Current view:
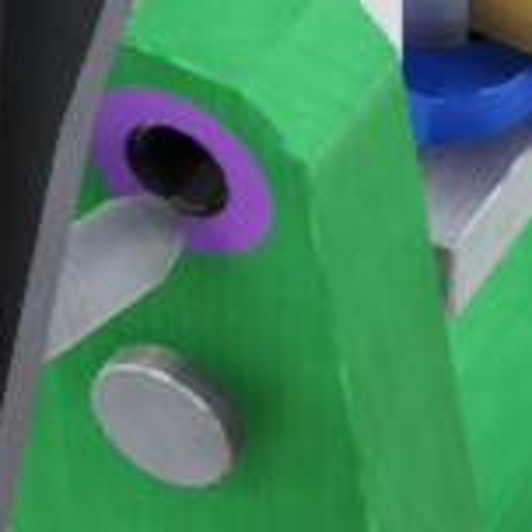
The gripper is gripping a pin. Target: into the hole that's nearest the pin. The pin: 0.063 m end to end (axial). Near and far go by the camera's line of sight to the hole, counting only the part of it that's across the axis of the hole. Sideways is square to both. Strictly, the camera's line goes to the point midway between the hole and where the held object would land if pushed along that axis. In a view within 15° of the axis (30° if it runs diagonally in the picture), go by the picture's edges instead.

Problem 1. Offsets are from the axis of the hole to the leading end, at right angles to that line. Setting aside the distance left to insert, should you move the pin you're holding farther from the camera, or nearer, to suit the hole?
Nearer
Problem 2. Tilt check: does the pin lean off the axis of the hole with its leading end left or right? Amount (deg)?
right, 12°
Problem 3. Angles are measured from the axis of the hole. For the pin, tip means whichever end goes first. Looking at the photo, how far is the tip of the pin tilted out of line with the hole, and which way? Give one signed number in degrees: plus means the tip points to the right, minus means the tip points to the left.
12°
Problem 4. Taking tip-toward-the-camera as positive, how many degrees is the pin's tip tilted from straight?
-16 degrees
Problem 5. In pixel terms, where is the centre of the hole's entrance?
(177, 169)
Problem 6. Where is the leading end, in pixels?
(157, 225)
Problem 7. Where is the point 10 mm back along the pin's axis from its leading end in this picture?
(91, 270)
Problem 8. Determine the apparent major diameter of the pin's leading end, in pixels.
80 px
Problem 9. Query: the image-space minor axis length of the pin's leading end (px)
61 px
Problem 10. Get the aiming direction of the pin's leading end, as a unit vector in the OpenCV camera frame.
[0.51, -0.34, 0.79]
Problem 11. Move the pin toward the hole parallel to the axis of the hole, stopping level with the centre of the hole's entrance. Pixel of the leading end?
(177, 199)
